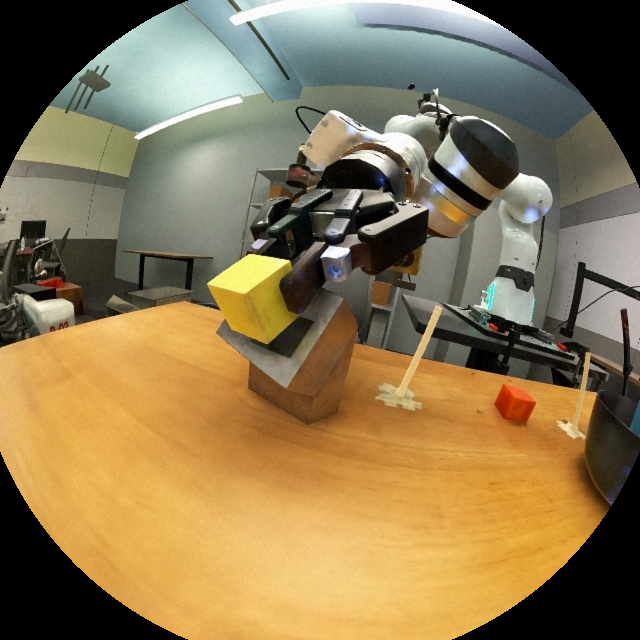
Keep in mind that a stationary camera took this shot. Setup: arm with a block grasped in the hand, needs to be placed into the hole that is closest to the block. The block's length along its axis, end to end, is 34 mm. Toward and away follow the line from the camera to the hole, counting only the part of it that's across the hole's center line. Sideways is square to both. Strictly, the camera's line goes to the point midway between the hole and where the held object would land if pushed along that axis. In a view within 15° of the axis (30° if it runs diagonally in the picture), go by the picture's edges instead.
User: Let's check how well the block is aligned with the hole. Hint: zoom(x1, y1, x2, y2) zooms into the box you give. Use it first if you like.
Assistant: zoom(200, 270, 350, 420)
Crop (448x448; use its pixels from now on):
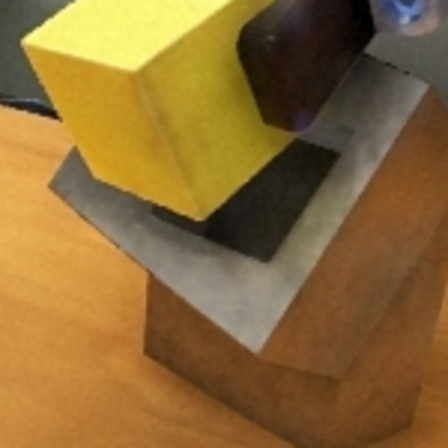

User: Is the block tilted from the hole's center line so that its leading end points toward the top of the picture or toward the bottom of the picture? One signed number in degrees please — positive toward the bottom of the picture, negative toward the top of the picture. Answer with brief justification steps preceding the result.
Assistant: Leading end at (199, 154)
30 mm back along its center line: (147, 23)
If it were straight, that would be at (104, 82)
The difference has a component of 73.2 px toward the top of the picture
At about 6.4 px/mm, that's 73.2 / 6.4 = 11.4 mm
Its back end leans asin(11.4 / 30) = 22° that way, so its leading end points toward the bottom of the picture
Answer: 22

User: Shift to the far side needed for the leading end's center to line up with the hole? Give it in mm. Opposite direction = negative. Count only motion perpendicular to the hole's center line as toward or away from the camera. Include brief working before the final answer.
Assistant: Leading end at (199, 154), hole at (247, 174)
Gap along the axis ≈ 7.4 mm
Pushed straight in, it lands at (217, 168)
Its miss has a component of 27.3 px to the far side
Scale that way ≈ 4.27 px/mm
Offset = 27.3 / 4.27 = 6.4 mm
Answer: -6.4
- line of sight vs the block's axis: 49°
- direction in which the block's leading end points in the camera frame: [0.14, 0.70, 0.70]
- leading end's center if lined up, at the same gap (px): (229, 160)
